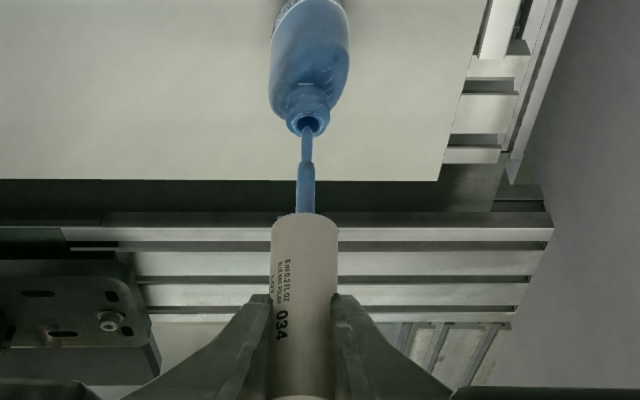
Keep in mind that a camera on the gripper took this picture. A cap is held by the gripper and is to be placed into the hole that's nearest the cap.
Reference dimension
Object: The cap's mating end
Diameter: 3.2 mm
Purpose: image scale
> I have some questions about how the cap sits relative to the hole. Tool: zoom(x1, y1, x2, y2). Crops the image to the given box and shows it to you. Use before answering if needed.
zoom(240, 80, 370, 210)
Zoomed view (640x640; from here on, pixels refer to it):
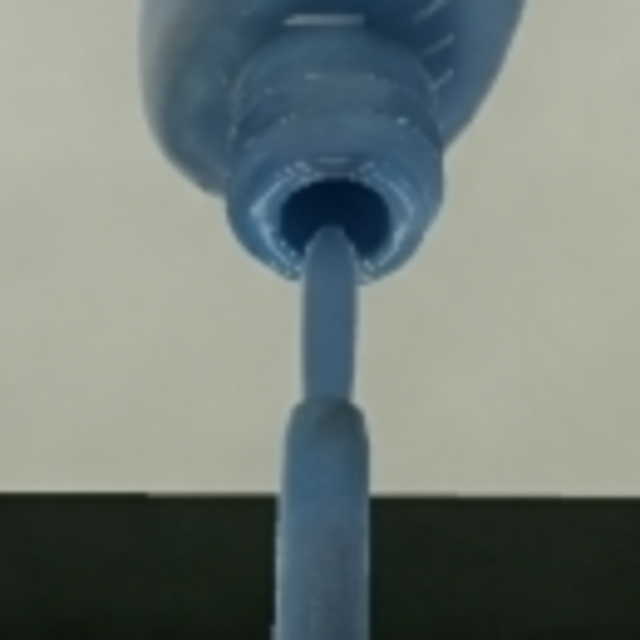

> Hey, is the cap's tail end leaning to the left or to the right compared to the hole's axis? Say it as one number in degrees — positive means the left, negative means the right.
0.9

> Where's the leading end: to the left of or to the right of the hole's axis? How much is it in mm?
Left, 0.2 mm

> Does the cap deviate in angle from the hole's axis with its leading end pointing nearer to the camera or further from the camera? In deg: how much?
Nearer, 6.7°

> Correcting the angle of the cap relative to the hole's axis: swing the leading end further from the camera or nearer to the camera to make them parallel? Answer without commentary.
Further

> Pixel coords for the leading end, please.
(331, 232)

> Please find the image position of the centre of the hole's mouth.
(334, 223)

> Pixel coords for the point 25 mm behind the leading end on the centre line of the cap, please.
(322, 593)

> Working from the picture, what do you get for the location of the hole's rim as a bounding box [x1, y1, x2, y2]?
[281, 181, 389, 263]

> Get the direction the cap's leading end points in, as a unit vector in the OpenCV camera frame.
[0.01, -0.82, 0.57]

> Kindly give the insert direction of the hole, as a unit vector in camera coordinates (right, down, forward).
[-0.01, -0.75, 0.66]

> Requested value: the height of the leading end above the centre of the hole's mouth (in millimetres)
1.0 mm

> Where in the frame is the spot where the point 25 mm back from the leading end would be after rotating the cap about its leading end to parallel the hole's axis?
(330, 558)

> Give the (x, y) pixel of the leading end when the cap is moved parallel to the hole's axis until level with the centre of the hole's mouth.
(331, 220)
